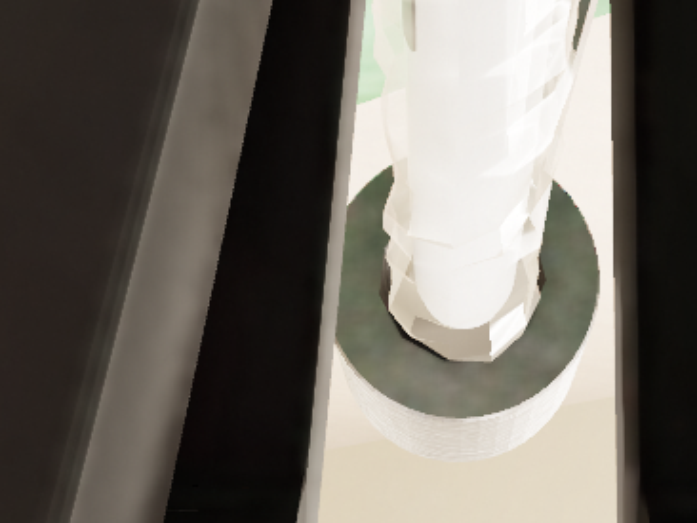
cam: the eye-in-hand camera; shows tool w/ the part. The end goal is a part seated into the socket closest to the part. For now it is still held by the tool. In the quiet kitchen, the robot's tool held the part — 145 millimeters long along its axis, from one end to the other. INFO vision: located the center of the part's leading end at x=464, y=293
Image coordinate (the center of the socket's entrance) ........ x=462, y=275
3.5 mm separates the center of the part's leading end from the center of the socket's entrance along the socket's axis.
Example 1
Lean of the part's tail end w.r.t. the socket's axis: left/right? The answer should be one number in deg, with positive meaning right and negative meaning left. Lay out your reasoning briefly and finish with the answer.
Leading end at x=464, y=293
50 mm back along its center line: x=476, y=71
If it were straight, that would be at x=469, y=146
The difference has a component of 5.2 px right
At about 12.07 px/mm, that's 5.2 / 12.07 = 0.4 mm
Its tail end leans asin(0.4 / 50) = 0° that way
=> 0
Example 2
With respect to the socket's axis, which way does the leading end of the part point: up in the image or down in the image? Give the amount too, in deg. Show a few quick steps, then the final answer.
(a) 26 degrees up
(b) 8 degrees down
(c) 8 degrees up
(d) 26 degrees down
Leading end at x=464, y=293
50 mm back along its center line: x=476, y=71
If it were straight, that would be at x=469, y=146
The difference has a component of 76.5 px up in the image
At about 11.42 px/mm, that's 76.5 / 11.42 = 6.7 mm
Its tail end leans asin(6.7 / 50) = 8° that way, so its leading end points down in the image
=> b
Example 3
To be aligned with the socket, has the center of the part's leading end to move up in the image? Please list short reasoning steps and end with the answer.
Leading end at x=464, y=293, socket at x=462, y=275
Gap along the axis ≈ 3.5 mm
Pushed straight in, it lands at x=464, y=300
Its miss has a component of 24.8 px down in the image
Scale that way ≈ 8.85 px/mm
Offset = 24.8 / 8.85 = 2.8 mm
=> Yes
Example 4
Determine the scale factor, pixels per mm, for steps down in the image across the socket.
8.8
